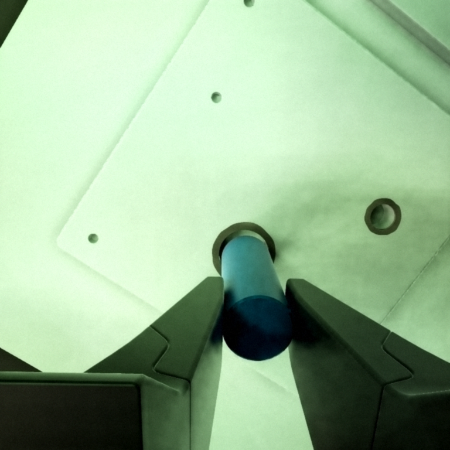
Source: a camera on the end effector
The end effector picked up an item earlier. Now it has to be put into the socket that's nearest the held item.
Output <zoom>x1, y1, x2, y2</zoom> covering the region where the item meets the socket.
<zoom>180, 180, 350, 350</zoom>
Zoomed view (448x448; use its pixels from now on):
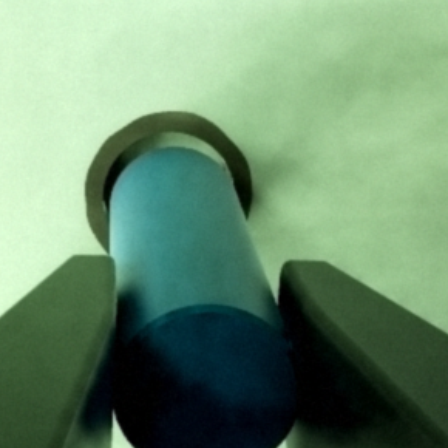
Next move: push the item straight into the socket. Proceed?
No. Swing the item's tail end 3 deg right and 2 deg to the near side, pivoting on its leading end. Then push it straight in.
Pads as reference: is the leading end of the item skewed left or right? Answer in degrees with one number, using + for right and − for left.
0
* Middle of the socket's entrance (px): (168, 196)
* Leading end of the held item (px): (173, 206)
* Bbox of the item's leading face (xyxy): [109, 145, 237, 266]
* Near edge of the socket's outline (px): (147, 135)
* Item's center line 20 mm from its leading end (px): (183, 264)
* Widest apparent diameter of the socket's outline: 132 px
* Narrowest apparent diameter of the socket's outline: 127 px
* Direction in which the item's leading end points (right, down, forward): [-0.01, -0.24, 0.97]
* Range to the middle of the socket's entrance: 14.6 cm
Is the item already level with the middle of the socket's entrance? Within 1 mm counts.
No
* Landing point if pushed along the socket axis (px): (170, 198)
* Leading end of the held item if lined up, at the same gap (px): (171, 205)
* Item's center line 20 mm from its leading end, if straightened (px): (190, 255)
